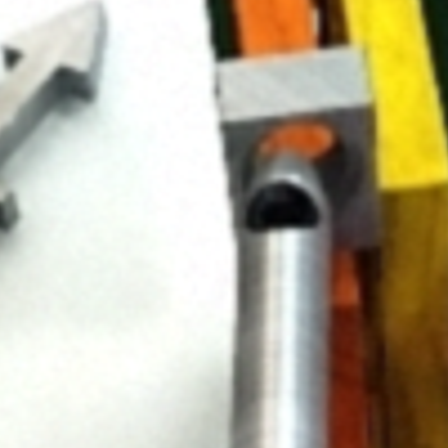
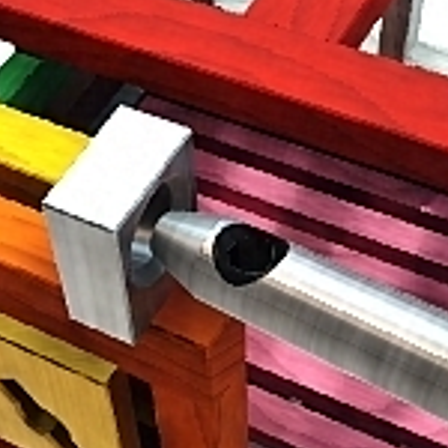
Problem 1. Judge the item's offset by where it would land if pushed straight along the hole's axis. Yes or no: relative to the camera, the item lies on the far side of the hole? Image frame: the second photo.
No
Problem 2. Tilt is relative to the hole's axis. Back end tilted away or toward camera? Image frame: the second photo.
toward
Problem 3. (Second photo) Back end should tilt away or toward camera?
away
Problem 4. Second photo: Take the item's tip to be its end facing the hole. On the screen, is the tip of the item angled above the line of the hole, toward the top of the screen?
Yes
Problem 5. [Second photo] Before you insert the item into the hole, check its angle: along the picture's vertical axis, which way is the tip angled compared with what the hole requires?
Up
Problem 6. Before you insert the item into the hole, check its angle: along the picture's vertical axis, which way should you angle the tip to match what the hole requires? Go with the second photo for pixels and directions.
Down
